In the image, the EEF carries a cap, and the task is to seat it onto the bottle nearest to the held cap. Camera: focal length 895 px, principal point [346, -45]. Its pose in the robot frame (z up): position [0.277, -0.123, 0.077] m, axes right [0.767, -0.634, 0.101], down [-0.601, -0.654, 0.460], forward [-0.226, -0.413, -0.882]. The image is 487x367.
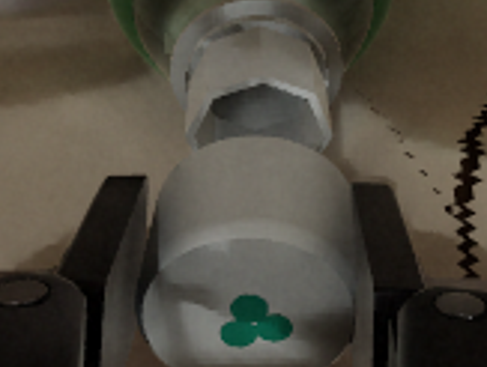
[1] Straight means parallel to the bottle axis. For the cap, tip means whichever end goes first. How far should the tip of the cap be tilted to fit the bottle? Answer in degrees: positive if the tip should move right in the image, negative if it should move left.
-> -4°
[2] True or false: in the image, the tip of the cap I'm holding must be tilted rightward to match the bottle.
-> False
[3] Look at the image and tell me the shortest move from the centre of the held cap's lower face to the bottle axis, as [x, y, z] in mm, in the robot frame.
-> [0.3, -0.6, 0.0]
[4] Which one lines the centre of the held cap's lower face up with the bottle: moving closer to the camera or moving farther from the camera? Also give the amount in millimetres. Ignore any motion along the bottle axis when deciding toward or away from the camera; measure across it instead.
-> Farther, 0.3 mm
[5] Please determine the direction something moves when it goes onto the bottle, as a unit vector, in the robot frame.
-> [0.00, 0.00, -1.00]
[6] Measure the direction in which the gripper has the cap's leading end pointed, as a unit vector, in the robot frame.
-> [0.02, -0.07, -1.00]
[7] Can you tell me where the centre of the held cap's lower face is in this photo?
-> [256, 218]
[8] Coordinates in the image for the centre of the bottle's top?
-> [259, 136]
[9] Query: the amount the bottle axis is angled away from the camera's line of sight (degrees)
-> 39 degrees
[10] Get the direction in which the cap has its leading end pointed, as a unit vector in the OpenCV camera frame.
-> [-0.03, -0.42, 0.90]
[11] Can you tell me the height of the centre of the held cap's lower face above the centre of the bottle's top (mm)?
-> 19.3 mm
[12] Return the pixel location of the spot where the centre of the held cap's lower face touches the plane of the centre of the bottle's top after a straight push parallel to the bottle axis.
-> [255, 135]
